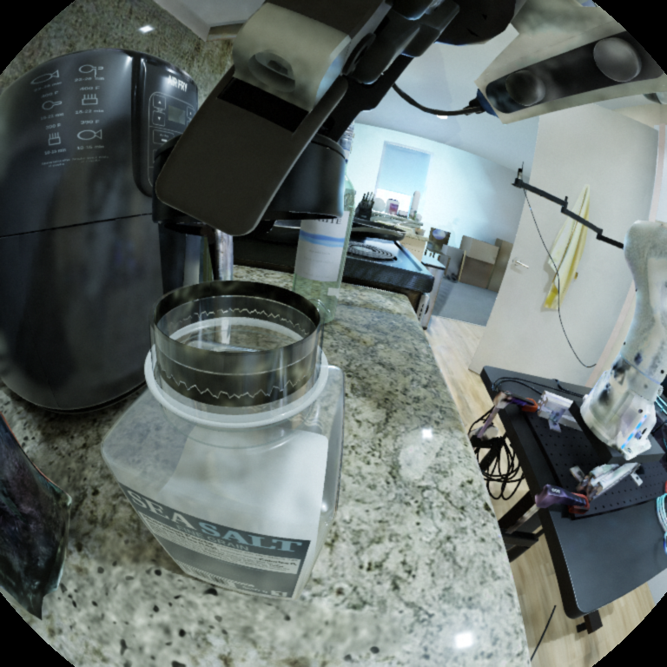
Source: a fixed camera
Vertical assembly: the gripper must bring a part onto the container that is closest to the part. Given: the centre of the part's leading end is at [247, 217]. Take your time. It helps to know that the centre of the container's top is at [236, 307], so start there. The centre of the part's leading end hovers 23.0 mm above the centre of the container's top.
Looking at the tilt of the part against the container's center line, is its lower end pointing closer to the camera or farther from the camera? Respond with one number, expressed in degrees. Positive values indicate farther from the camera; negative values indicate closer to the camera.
-9
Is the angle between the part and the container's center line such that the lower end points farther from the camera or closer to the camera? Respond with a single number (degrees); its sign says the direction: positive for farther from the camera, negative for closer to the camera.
-9
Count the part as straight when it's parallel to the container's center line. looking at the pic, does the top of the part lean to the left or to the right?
left
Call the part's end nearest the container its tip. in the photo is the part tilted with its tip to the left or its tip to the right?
right
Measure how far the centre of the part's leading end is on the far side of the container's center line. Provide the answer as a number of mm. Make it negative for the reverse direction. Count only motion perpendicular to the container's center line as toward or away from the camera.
12.6
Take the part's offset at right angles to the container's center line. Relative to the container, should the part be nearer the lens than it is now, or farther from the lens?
Nearer
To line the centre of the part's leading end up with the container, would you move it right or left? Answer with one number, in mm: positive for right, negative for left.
-1.3
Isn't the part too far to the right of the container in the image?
Yes
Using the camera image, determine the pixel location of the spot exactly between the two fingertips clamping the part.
[227, 230]
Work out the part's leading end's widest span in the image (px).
191
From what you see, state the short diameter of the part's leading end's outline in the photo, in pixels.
11
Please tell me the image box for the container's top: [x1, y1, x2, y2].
[148, 279, 324, 356]
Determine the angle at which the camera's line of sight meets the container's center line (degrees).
66
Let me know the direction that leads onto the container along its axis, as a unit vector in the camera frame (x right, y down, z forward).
[-0.17, 0.88, 0.45]
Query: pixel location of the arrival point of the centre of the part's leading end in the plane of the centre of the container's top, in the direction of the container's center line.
[241, 291]
